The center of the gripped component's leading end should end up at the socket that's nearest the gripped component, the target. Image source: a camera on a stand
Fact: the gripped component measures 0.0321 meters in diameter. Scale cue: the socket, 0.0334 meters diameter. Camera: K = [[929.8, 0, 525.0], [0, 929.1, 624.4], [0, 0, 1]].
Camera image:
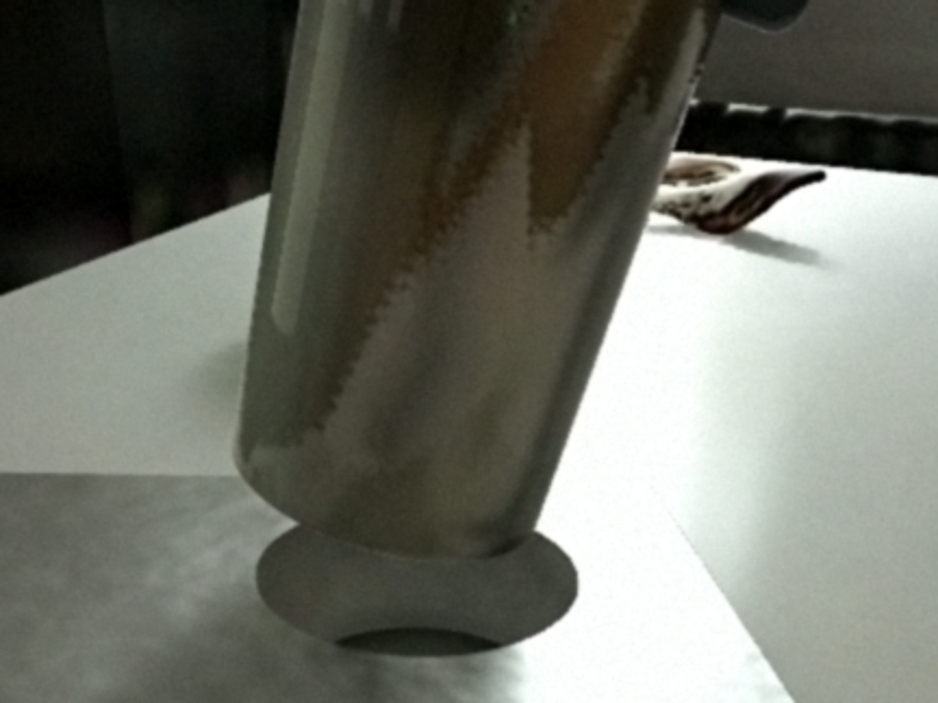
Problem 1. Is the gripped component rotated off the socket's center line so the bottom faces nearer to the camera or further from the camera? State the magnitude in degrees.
further, 3 degrees
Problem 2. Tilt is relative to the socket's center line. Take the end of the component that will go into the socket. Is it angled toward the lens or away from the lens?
Away from the lens
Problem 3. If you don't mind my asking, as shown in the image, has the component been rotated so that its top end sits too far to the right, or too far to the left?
Its top end sits 13° too far to the right.
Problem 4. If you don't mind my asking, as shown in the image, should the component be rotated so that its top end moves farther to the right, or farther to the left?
Its top end should move 13° farther to the left.
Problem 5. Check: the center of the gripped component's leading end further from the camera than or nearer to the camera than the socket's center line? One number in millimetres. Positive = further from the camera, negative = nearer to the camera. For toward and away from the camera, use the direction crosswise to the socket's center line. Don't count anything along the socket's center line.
5.1
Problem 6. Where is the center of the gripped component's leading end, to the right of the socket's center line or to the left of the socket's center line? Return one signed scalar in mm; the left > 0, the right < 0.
3.4
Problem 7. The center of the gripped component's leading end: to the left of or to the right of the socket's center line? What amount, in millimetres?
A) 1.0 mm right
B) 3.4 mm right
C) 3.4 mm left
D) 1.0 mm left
C
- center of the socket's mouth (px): (420, 568)
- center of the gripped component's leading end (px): (389, 481)
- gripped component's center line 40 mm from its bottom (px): (501, 55)
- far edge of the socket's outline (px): (419, 502)
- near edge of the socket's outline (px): (422, 657)
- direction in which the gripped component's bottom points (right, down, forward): [-0.31, 0.80, 0.51]
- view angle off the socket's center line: 62 degrees
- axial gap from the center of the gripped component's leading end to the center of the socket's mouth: 7.5 mm
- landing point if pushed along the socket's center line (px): (389, 546)
